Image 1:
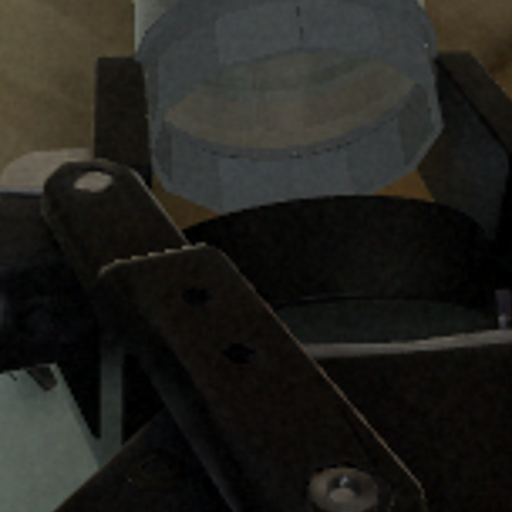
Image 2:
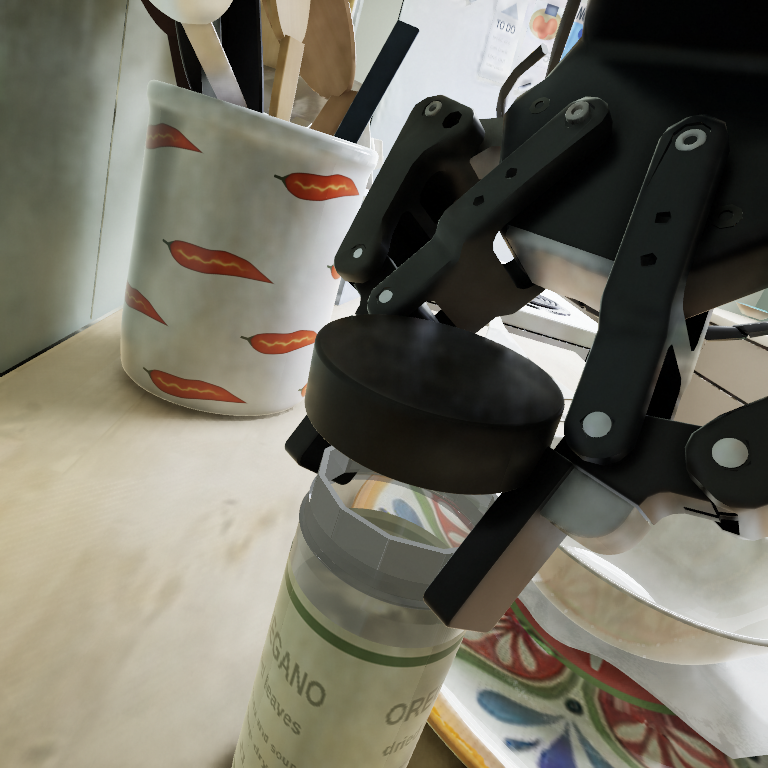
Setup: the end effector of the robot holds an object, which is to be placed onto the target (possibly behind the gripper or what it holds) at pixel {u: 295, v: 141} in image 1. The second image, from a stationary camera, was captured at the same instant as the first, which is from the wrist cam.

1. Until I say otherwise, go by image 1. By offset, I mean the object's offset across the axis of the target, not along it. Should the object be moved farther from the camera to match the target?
No
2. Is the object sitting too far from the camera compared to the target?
Yes
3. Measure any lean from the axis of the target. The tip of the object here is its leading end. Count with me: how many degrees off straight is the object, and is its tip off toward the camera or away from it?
5 degrees, toward the camera.
